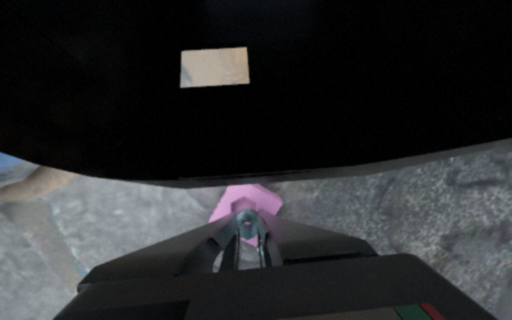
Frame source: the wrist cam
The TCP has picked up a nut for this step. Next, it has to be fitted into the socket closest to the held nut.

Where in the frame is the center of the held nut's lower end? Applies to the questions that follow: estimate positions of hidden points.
[247, 218]
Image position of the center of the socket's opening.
[243, 210]
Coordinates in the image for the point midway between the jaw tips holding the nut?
[247, 220]
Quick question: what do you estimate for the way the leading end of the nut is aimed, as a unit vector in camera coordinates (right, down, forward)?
[-0.03, -0.16, 0.99]
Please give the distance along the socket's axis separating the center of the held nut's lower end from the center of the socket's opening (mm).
14.6 mm
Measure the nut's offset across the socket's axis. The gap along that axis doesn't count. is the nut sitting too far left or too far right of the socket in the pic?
too far right
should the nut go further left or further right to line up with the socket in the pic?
further left
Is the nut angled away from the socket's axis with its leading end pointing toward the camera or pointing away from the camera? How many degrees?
Toward, 3 deg
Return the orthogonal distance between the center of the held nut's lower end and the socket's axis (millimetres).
3.4 mm
